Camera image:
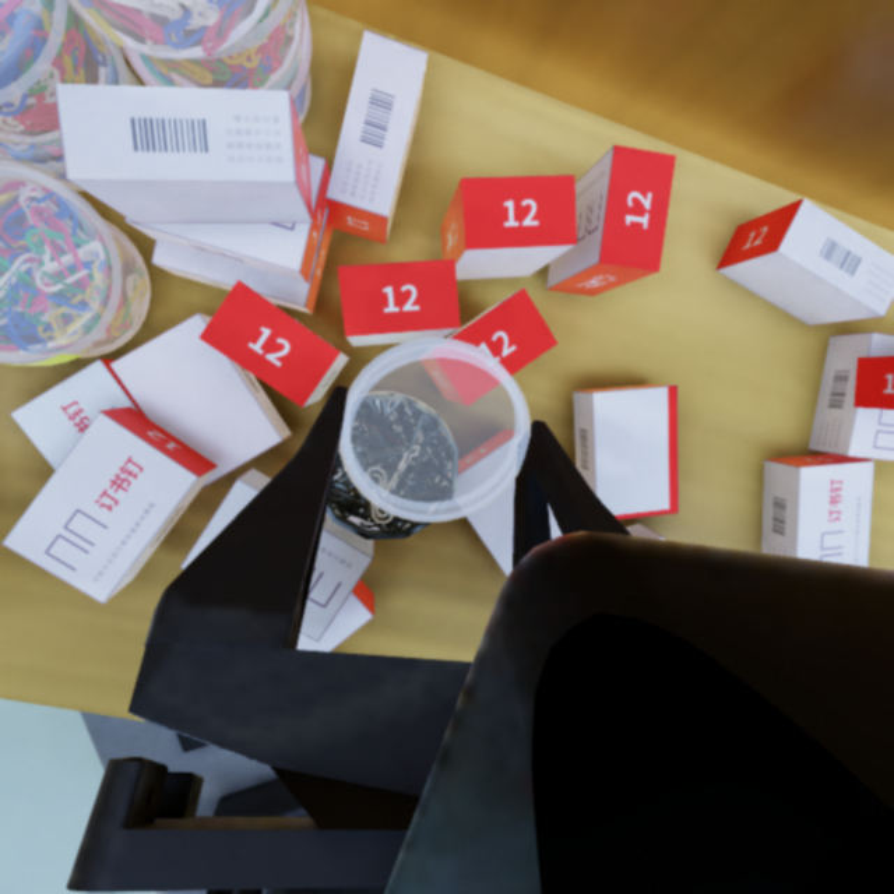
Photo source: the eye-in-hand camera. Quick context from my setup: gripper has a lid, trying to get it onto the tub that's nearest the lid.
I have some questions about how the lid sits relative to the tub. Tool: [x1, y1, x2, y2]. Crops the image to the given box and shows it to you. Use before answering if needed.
[160, 200, 540, 580]
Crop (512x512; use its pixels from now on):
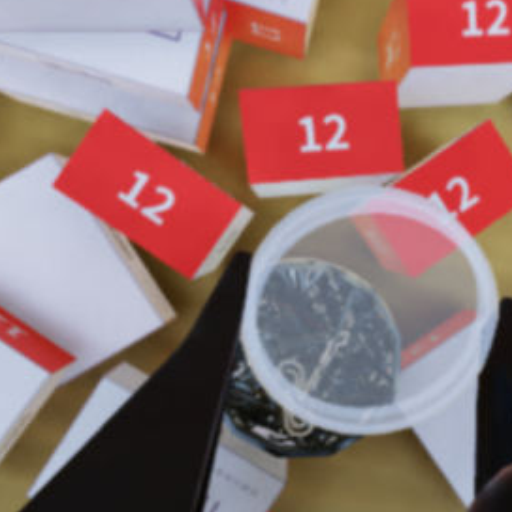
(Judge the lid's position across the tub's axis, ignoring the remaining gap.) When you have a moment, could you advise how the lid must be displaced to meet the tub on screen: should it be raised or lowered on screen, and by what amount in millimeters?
Lowered, 14.2 mm
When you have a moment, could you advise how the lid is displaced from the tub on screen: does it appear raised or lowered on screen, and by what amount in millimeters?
Raised, 14.2 mm
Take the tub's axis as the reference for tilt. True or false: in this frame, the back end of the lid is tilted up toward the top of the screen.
False
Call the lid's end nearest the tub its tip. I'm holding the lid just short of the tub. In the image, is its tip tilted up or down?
Up
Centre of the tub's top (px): [303, 362]
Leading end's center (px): [368, 310]
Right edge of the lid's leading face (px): [489, 308]
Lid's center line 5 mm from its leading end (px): [370, 318]
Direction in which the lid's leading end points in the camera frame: [-0.13, -0.40, 0.91]
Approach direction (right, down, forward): [-0.13, -0.13, 0.98]
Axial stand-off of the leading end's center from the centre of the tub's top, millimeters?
Can't tell exactly from nearly end-on: about 2 to 20 mm. A side view would help.
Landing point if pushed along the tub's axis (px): [361, 303]
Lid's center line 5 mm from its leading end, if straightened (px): [370, 312]
